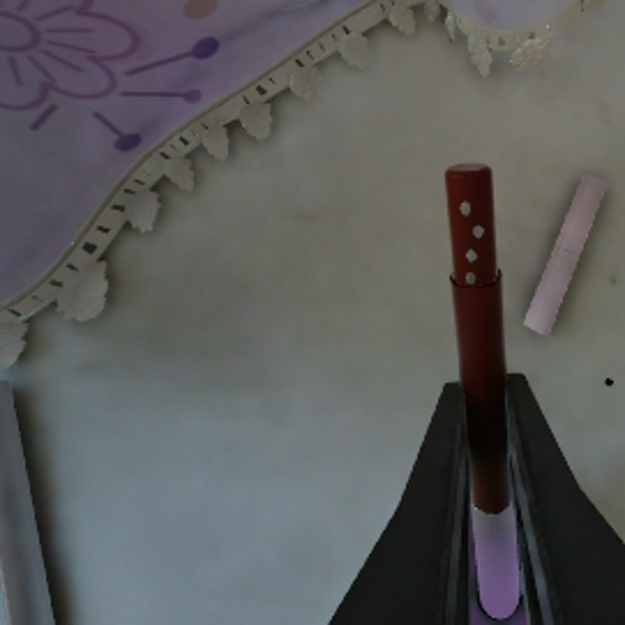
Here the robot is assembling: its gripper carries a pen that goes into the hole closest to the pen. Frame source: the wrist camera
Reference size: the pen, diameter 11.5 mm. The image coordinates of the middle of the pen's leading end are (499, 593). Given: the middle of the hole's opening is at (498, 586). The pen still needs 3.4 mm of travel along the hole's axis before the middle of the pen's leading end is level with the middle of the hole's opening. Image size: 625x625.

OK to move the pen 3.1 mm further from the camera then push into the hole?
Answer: Not yet. Swing the pen's back end 4° nearer to the camera, pivoting on its leading end. Then make that move, and slide it straight in.
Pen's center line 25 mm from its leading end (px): (495, 533)
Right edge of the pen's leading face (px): (519, 590)
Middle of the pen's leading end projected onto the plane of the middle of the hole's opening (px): (500, 600)
